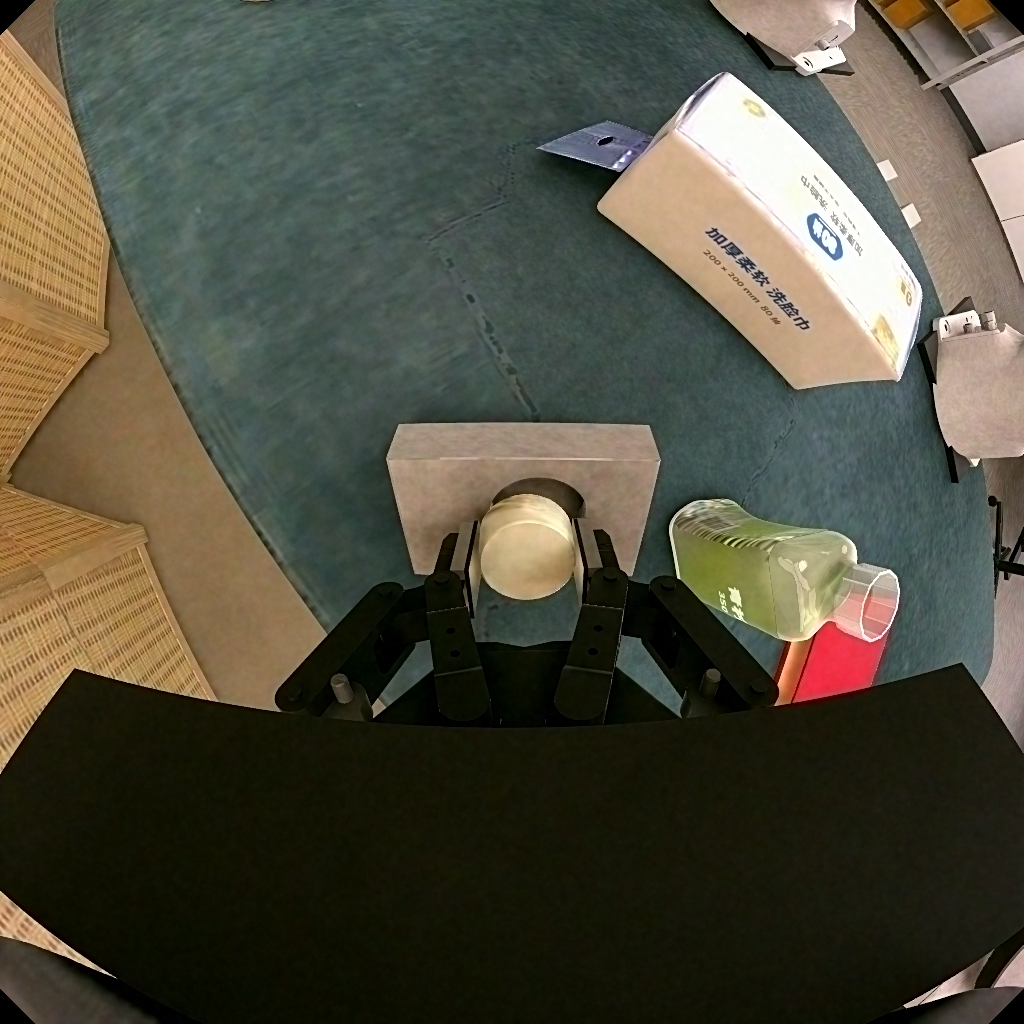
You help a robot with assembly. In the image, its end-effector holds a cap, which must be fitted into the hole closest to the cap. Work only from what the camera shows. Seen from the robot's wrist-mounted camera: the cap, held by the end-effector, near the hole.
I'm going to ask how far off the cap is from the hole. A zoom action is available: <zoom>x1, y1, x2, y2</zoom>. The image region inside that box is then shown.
<zoom>390, 410, 630, 650</zoom>
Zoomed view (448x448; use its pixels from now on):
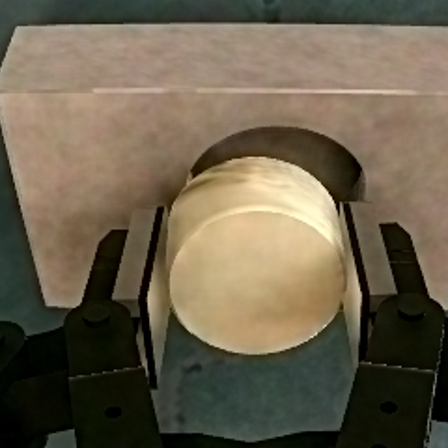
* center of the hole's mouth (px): [276, 196]
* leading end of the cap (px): [253, 234]
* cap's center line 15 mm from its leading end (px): [256, 272]
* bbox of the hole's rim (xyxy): [185, 126, 367, 257]
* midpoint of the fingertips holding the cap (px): [255, 253]
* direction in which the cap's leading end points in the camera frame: [-0.01, -0.48, 0.87]
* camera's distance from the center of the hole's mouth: 20.8 cm
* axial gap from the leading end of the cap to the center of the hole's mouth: 12.1 mm
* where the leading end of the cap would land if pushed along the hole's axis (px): [254, 196]
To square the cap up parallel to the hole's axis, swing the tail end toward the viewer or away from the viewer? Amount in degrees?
away, 15 deg
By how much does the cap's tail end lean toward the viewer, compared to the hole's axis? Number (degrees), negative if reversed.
15
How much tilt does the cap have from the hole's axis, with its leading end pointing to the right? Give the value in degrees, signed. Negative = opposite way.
-3
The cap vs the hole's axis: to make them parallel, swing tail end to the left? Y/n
yes
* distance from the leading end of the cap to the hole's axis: 5.2 mm
